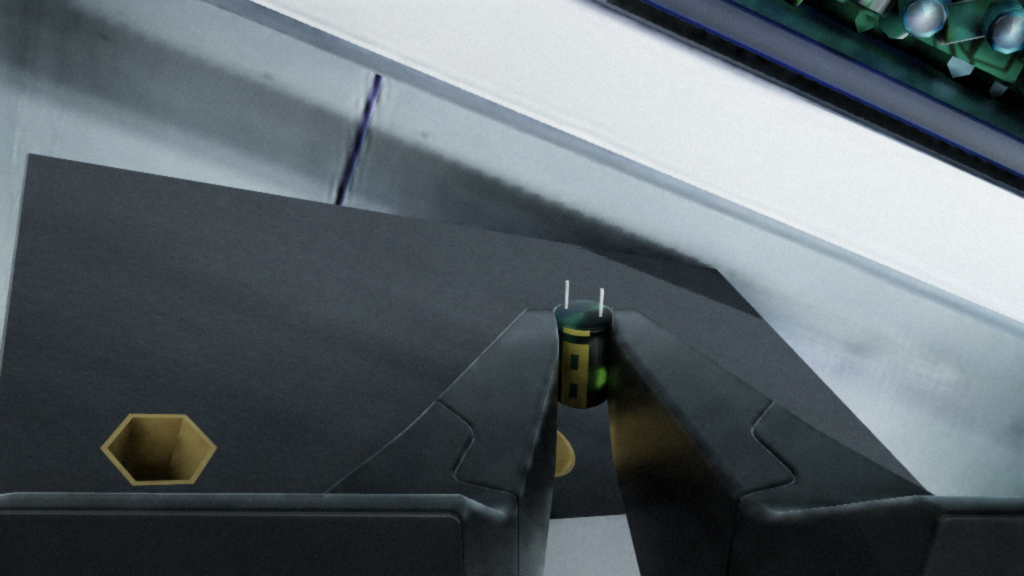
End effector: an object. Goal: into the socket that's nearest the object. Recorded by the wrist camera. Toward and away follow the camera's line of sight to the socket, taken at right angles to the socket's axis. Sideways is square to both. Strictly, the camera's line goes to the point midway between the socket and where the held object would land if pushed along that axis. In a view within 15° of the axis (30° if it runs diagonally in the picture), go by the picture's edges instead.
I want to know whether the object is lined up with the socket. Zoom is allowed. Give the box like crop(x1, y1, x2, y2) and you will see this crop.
crop(430, 166, 840, 576)
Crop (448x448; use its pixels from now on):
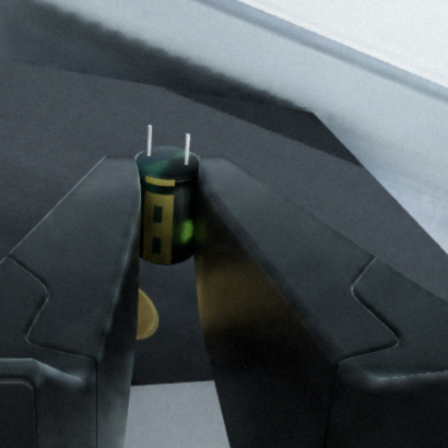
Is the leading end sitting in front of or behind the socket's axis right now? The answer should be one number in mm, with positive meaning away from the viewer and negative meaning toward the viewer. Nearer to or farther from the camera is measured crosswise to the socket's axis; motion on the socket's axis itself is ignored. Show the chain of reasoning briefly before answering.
Leading end at (163,249), socket at (118,305)
Gap along the axis ≈ 15.7 mm
Pushed straight in, it lands at (114,331)
Its miss has a component of 23.4 px toward the viewer
Scale that way ≈ 4.37 px/mm
Offset = 23.4 / 4.37 = 5.4 mm
Answer: -5.4
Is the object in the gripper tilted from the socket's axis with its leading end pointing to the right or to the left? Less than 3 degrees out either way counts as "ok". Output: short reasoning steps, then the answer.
Leading end at (163,249)
10 mm back along its center line: (166,182)
If it were straight, that would be at (198,191)
The difference has a component of 32.0 px to the left
At about 8.05 px/mm, that's 32.0 / 8.05 = 4.0 mm
Its tail end leans asin(4.0 / 10) = 24° that way, so its leading end points to the right
Answer: right
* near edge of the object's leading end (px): (154,267)
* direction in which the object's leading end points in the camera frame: [0.00, 0.89, 0.45]
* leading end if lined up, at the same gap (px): (165,225)
